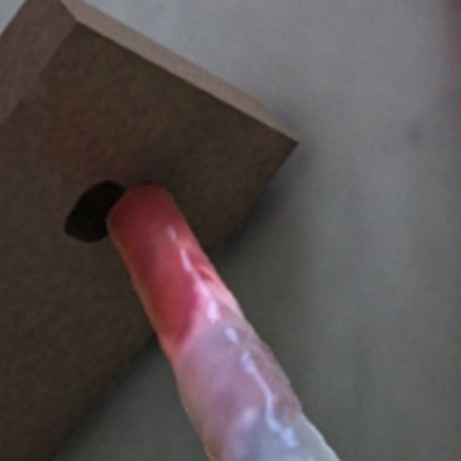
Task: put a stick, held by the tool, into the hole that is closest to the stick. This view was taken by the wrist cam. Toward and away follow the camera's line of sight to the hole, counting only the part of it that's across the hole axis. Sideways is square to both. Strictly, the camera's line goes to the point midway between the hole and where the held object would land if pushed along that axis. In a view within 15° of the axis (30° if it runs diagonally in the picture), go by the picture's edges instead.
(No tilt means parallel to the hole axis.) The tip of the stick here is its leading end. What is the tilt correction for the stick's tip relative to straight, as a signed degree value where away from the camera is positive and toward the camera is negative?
-12°

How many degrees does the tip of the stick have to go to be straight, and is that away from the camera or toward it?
12°, toward the camera

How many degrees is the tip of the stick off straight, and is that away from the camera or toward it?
12°, away from the camera

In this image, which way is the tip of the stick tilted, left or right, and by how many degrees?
Right, 4 degrees

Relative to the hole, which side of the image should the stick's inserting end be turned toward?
Left

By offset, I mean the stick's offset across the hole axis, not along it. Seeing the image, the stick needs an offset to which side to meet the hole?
The left

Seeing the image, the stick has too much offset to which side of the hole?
The right

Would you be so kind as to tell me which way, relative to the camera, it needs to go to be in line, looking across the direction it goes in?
Toward the camera

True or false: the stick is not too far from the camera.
False
